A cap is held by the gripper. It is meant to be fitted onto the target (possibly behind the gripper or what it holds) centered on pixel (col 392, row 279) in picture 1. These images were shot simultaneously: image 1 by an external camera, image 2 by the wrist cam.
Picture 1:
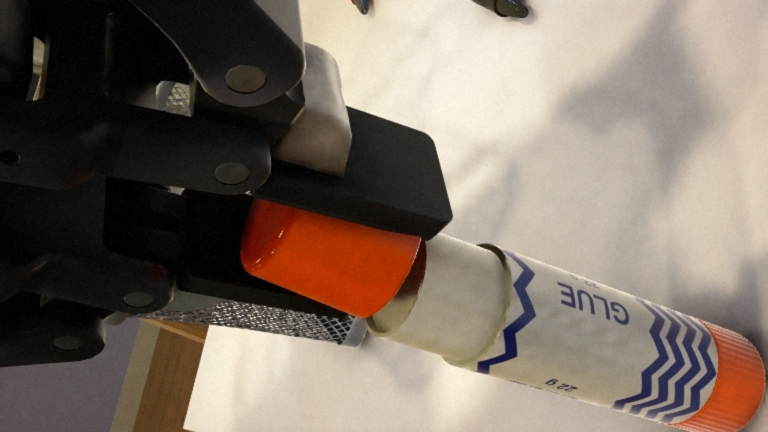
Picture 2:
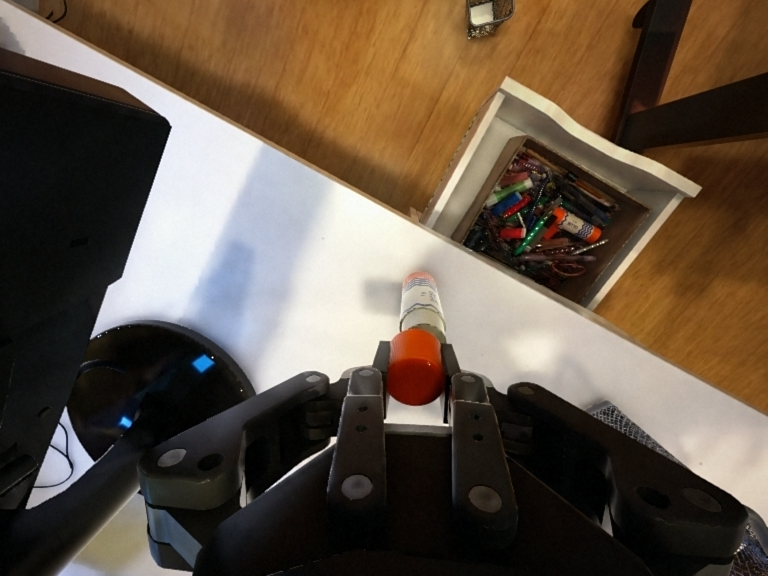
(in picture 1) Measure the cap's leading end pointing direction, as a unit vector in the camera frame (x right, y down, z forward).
[0.83, 0.38, 0.40]
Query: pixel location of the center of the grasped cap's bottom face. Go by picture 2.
(414, 351)
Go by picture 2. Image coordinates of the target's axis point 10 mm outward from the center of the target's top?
(424, 353)
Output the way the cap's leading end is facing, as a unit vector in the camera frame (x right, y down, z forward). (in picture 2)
[0.10, -0.39, 0.92]
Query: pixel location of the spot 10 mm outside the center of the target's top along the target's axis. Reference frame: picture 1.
(348, 265)
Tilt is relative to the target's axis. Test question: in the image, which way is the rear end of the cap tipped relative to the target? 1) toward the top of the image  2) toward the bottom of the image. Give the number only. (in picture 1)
1
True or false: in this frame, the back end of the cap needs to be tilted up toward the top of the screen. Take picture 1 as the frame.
False
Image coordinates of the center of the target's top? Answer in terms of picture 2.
(423, 344)
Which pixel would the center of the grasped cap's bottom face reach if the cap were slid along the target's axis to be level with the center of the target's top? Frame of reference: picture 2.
(414, 347)
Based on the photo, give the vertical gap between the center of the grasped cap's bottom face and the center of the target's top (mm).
4.7 mm
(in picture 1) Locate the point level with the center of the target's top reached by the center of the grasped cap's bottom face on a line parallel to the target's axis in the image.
(404, 258)
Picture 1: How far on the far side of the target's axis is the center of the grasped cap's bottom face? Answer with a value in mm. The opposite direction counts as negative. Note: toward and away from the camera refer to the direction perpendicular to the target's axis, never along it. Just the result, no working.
-2.1
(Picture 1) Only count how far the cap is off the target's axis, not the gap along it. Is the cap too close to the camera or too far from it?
Too close
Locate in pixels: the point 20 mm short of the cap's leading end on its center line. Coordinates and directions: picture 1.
(293, 212)
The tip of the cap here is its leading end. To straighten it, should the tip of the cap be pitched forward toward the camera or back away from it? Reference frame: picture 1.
The tip should be pitched back away from the camera.
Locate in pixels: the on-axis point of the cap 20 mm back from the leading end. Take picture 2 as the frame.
(414, 377)
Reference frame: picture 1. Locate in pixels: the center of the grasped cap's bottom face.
(384, 251)
